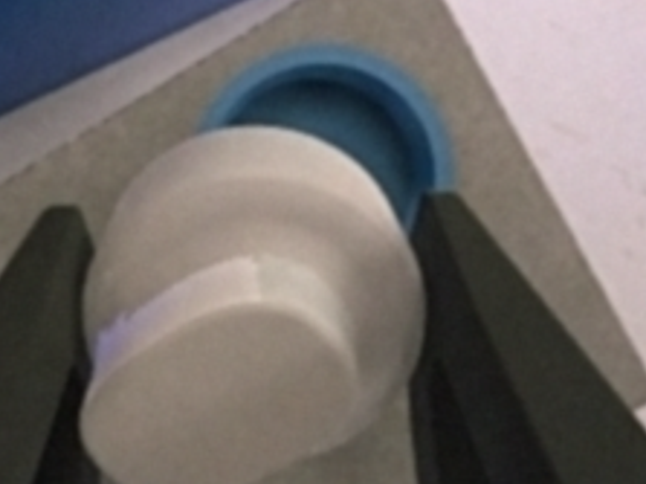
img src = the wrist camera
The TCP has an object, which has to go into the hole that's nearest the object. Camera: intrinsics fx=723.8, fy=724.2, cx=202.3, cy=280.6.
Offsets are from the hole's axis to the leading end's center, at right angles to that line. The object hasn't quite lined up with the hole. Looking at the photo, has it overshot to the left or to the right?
It has overshot to the left.
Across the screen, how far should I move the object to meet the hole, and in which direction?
10.9 mm to the right
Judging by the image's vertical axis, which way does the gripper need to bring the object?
Up
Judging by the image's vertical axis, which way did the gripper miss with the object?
Down
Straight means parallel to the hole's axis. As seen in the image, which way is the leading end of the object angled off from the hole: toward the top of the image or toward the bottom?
top
